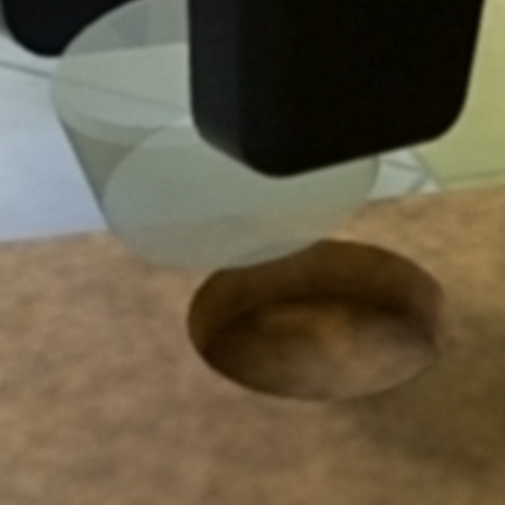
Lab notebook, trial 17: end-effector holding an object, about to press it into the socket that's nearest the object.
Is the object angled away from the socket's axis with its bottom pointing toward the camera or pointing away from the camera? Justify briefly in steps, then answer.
Bottom at (240, 175)
10 mm back along its center line: (213, 77)
If it were straight, that would be at (229, 70)
The difference has a component of 4.9 px toward the camera
At about 4.46 px/mm, that's 4.9 / 4.46 = 1.1 mm
Its back end leans asin(1.1 / 10) = 6° that way, so its bottom points away from the camera
So: away

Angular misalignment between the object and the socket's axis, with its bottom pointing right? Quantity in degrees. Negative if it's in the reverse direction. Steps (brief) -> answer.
Bottom at (240, 175)
10 mm back along its center line: (213, 77)
If it were straight, that would be at (229, 70)
The difference has a component of 16.0 px left
At about 11.61 px/mm, that's 16.0 / 11.61 = 1.4 mm
Its back end leans asin(1.4 / 10) = 8° that way, so its bottom points right
So: 8

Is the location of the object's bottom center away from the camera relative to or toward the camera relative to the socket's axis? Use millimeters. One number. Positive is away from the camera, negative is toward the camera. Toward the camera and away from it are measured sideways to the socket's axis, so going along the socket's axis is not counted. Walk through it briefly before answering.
Bottom at (240, 175), socket at (320, 310)
Gap along the axis ≈ 13.2 mm
Pushed straight in, it lands at (252, 288)
Its miss has a component of 25.5 px away from the camera
Scale that way ≈ 5.57 px/mm
Offset = 25.5 / 5.57 = 4.6 mm
So: 4.6

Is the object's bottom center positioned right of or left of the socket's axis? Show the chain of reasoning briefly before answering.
Bottom at (240, 175), socket at (320, 310)
Gap along the axis ≈ 13.2 mm
Pushed straight in, it lands at (252, 288)
Its miss has a component of 66.4 px left
Scale that way ≈ 9.41 px/mm
Offset = 66.4 / 9.41 = 7.1 mm
So: left

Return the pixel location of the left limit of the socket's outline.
(186, 317)

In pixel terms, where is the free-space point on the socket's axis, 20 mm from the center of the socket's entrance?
(314, 125)

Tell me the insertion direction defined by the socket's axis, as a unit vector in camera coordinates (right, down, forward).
[-0.02, 0.72, 0.70]
